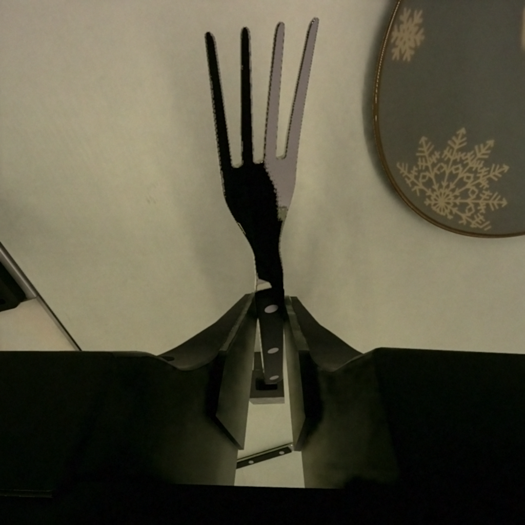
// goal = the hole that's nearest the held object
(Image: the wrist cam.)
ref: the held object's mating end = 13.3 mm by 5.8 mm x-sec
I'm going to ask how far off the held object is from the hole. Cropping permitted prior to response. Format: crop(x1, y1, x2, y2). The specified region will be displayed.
crop(210, 330, 310, 430)
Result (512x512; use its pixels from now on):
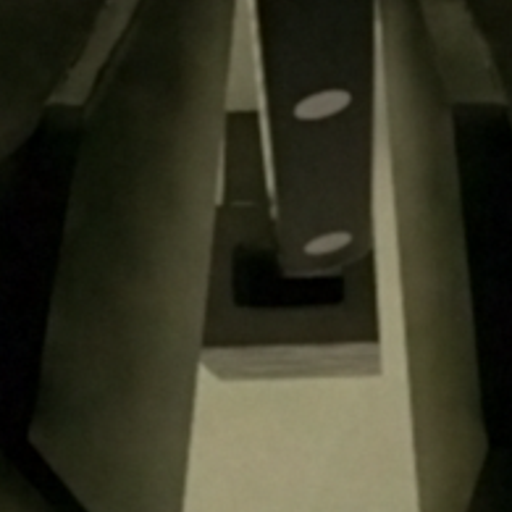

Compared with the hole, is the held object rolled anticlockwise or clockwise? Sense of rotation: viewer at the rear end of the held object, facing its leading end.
anticlockwise

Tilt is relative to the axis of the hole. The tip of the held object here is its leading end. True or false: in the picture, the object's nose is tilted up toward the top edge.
False

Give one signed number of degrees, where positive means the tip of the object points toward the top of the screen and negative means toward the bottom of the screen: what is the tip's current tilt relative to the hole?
-10

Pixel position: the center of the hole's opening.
(287, 273)

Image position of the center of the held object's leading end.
(323, 252)

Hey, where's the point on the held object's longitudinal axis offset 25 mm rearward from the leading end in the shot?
(321, 188)

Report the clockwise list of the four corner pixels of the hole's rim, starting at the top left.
(231, 242), (341, 238), (344, 304), (231, 308)

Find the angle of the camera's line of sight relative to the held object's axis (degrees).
18

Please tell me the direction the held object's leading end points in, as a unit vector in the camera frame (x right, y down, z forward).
[0.04, 0.63, 0.78]

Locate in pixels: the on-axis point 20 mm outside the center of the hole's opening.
(279, 252)

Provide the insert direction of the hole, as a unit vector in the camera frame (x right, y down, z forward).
[0.07, 0.49, 0.87]

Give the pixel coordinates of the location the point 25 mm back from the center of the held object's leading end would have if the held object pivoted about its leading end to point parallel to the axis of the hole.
(317, 222)

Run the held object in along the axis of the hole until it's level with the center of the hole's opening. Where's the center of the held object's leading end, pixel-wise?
(327, 269)

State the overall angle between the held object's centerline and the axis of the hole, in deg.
10
